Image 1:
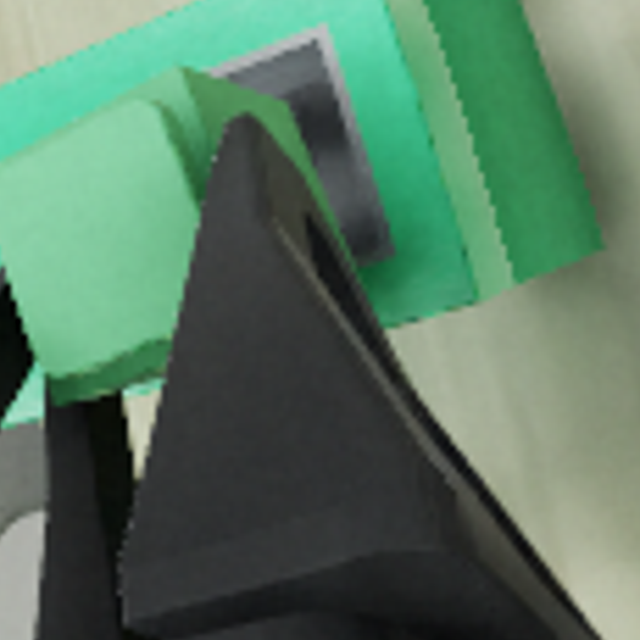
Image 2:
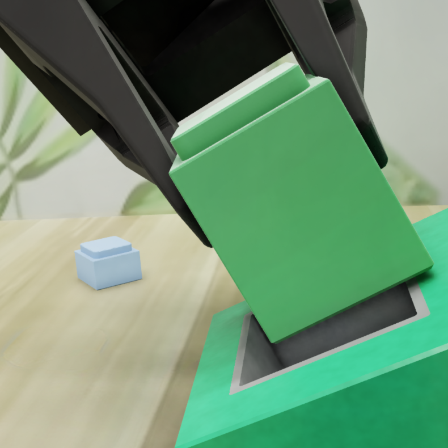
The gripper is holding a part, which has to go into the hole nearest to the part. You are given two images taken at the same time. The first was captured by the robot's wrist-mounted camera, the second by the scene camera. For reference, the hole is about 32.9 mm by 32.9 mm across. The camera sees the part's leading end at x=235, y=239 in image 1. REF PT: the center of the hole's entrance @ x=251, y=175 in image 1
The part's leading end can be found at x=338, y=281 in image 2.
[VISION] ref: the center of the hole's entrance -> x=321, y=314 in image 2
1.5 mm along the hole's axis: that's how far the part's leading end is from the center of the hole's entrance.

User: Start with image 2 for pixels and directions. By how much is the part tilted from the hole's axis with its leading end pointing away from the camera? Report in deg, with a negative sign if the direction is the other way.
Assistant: 0.1

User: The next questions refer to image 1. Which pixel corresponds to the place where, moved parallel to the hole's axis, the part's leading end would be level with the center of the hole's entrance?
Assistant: x=239, y=239

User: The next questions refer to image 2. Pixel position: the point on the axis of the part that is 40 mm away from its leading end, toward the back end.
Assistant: x=238, y=112

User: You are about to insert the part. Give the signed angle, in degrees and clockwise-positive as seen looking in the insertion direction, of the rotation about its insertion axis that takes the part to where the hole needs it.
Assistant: +6.5°

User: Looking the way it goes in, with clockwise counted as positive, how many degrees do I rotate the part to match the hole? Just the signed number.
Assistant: +6.5

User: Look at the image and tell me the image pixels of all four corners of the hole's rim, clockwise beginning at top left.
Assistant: x=251, y=314, x=394, y=251, x=417, y=314, x=238, y=386

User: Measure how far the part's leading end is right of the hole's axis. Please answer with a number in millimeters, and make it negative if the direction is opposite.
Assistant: 6.1

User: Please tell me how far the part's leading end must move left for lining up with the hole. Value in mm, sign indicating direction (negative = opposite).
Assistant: 6.1

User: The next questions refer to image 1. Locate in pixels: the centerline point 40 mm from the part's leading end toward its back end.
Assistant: x=107, y=241

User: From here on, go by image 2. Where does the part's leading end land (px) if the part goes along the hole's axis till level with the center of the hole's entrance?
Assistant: x=342, y=288

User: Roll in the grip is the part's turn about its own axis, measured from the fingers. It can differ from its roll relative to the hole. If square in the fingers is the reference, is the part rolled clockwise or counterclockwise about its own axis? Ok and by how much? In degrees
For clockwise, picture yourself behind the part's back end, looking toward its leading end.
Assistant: counterclockwise, 0.5°

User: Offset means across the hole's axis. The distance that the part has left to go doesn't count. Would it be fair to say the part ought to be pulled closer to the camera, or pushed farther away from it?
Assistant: pulled

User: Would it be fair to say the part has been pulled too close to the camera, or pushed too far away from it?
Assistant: pushed

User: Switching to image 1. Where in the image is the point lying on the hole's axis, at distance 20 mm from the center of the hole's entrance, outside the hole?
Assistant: x=197, y=168

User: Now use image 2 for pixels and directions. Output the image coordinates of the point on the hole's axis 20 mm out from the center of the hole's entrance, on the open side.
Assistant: x=270, y=227

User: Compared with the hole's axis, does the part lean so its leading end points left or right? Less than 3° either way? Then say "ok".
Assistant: ok

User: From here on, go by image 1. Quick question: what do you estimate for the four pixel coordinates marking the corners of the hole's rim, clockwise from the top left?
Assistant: x=134, y=110, x=318, y=38, x=382, y=247, x=186, y=307

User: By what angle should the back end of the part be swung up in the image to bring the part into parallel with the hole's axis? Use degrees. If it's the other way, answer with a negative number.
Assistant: -0.4

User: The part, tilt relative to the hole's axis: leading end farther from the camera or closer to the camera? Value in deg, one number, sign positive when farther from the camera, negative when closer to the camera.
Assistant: 0.5

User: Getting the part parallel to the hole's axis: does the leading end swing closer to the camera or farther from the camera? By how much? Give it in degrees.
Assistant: closer, 0.5°
